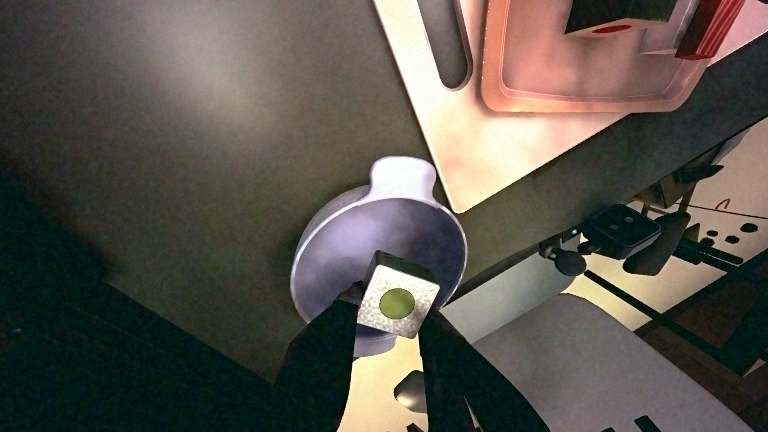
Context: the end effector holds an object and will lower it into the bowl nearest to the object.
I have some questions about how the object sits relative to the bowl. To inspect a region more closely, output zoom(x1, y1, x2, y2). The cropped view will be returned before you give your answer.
zoom(230, 140, 520, 430)
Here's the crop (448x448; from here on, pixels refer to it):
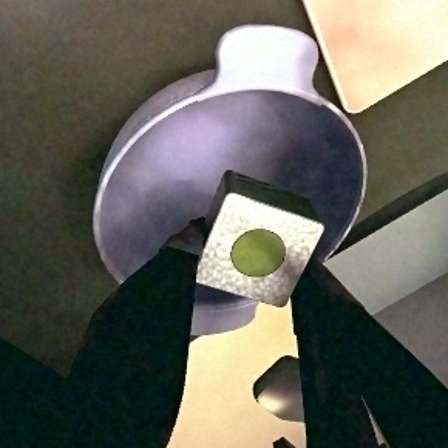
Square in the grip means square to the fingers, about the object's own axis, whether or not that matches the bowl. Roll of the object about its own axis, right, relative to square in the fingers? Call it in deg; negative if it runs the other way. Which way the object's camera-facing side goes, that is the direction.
1
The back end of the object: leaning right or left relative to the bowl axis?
left
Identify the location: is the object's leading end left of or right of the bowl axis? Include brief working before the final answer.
Leading end at (251, 221), bowl at (242, 215)
Gap along the axis ≈ 6.6 mm
Pushed straight in, it lands at (246, 211)
Its miss has a component of 5.2 px right
Scale that way ≈ 2.37 px/mm
Offset = 5.2 / 2.37 = 2.2 mm
Answer: right
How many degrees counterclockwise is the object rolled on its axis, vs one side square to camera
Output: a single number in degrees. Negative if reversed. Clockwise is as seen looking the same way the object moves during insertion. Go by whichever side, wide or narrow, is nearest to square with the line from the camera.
-33
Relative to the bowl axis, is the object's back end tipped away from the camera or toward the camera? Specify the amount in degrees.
15° toward
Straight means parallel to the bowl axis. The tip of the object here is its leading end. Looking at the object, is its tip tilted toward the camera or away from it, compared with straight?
away
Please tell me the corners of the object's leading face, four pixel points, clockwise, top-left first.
(225, 167), (310, 196), (274, 271), (192, 246)
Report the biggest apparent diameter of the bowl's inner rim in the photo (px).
276
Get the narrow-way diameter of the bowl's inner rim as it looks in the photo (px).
205
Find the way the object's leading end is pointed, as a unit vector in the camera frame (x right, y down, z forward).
[-0.08, -0.25, 0.97]
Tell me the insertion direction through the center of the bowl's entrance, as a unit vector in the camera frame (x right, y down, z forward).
[-0.27, -0.43, 0.86]
